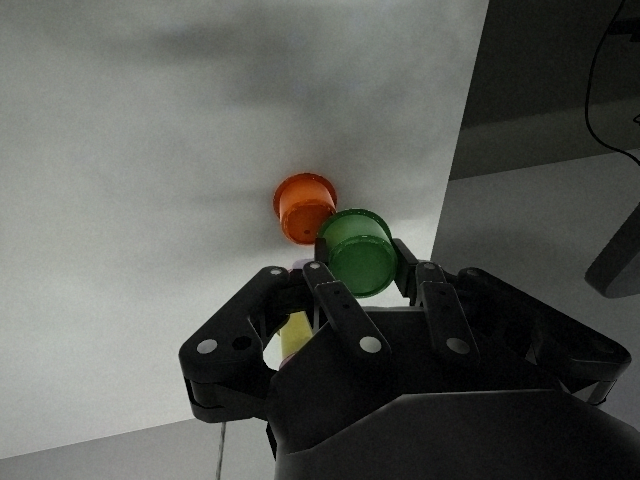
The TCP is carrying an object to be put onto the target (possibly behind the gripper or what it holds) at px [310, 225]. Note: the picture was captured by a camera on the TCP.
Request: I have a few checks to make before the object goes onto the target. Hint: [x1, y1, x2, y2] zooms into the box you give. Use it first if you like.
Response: [240, 160, 450, 370]
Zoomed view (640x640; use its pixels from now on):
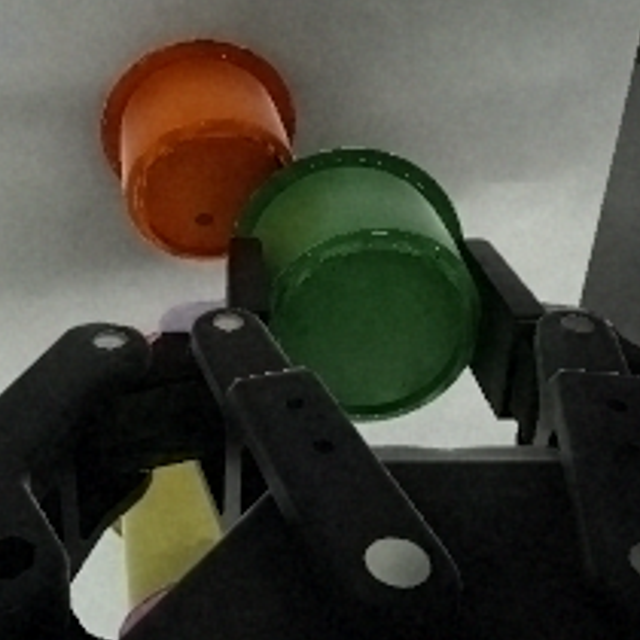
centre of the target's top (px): (214,200)
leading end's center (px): (344,258)
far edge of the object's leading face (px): (370,355)
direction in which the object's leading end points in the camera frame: [-0.03, -0.39, 0.92]
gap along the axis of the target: 1.1 cm
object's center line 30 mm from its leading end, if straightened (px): (381,351)
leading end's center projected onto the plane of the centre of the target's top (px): (333,229)
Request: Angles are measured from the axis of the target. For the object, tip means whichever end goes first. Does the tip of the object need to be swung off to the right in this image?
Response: No.
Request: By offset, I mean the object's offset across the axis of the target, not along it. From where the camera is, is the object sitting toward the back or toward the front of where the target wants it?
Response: back
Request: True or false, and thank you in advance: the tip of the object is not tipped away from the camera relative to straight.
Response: False
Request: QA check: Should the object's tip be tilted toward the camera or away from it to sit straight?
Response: The tip should be tilted 17° toward the camera.
